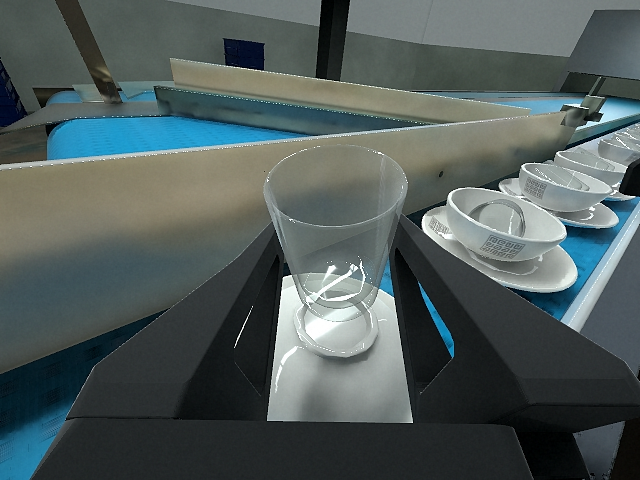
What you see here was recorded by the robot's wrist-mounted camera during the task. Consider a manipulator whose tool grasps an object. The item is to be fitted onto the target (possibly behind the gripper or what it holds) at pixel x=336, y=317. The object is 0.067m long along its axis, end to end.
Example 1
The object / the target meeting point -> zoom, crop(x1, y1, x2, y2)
crop(160, 80, 490, 410)
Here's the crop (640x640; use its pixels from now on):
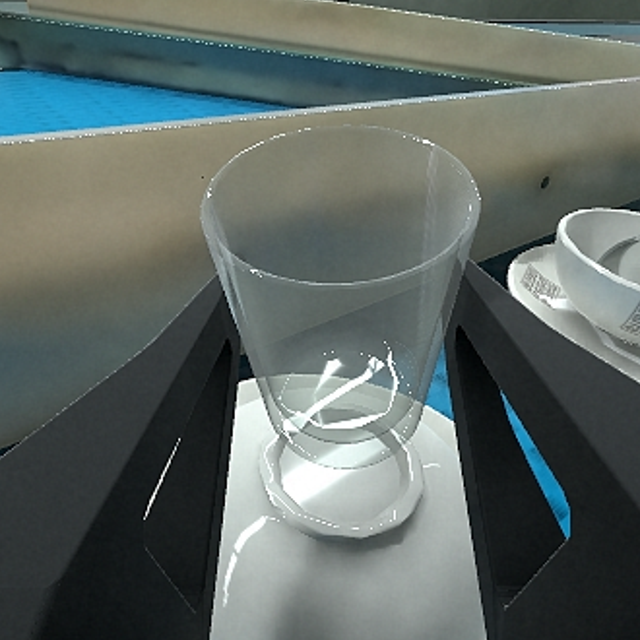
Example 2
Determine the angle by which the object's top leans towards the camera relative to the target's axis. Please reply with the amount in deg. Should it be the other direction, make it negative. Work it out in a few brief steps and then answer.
If it were straight, the object would be seen about 45° from end-on
It's seen about 33° from end-on
Its top leans 45 - 33 = 12° towards the camera, so its lower end points away from the camera
=> +12
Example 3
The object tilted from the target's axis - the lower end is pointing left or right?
right
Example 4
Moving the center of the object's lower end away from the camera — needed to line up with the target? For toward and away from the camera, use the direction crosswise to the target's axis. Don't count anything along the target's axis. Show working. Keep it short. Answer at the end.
Lower end at (344, 402), target at (341, 460)
Gap along the axis ≈ 15.9 mm
Pushed straight on, it lands at (336, 441)
Its miss has a component of 16.8 px away from the camera
Scale that way ≈ 2.81 px/mm
Offset = 16.8 / 2.81 = 6.0 mm
=> no
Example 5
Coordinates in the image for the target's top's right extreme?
(425, 479)
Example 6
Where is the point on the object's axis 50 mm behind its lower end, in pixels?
(340, 262)
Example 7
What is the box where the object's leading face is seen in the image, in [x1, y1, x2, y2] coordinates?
[270, 345, 418, 471]
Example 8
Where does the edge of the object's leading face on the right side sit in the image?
(419, 414)
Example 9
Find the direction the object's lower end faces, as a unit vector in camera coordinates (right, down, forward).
[0.06, 0.68, 0.73]
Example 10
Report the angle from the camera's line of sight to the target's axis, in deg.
39°
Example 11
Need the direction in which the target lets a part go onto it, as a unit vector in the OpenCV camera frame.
[-0.10, 0.81, 0.58]
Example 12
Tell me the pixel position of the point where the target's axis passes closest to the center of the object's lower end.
(350, 420)
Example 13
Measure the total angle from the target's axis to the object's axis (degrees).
15°
